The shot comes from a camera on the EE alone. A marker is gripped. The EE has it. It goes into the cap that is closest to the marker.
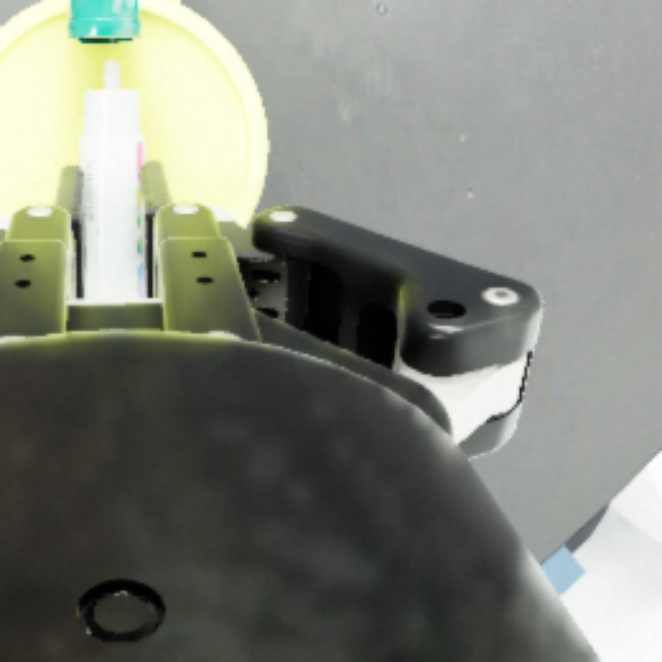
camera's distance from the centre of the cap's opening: 18.3 cm
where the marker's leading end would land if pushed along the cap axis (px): (111, 40)
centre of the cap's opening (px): (104, 39)
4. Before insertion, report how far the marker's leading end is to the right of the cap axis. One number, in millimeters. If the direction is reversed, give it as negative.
+2
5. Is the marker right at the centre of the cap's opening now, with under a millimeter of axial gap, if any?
no
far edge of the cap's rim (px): (104, 42)
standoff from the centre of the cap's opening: 5 mm
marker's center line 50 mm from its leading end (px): (115, 260)
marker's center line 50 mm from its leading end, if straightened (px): (115, 260)
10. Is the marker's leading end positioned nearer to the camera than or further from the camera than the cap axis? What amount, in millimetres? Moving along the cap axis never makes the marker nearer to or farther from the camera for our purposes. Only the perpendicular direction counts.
Can't tell exactly from this view: probably between 11 mm nearer and 16 mm further. I'd look again from closer, or from another side.
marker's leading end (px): (111, 60)
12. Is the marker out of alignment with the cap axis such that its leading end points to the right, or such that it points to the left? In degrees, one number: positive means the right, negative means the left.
0
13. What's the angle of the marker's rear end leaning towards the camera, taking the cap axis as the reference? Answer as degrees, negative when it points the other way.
0
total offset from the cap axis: 2 mm
